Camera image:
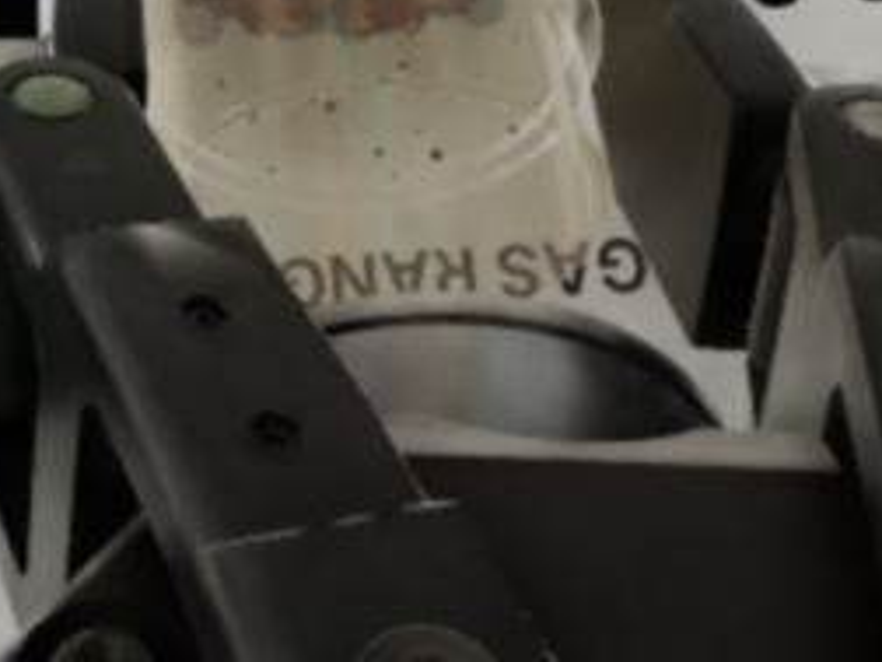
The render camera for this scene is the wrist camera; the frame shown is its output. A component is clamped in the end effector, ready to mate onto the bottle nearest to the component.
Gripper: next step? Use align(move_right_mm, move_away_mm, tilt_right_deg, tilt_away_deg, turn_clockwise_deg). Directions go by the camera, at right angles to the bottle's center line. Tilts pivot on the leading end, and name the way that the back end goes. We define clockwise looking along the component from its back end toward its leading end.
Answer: align(-0.2, 0.0, -2, 9, 0)
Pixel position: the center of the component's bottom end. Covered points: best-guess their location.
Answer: (412, 494)
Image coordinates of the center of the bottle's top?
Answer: (375, 219)
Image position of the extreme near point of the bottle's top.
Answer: (358, 78)
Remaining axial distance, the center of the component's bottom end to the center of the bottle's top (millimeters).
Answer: 23 mm
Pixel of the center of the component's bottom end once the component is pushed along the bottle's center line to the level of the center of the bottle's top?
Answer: (378, 219)
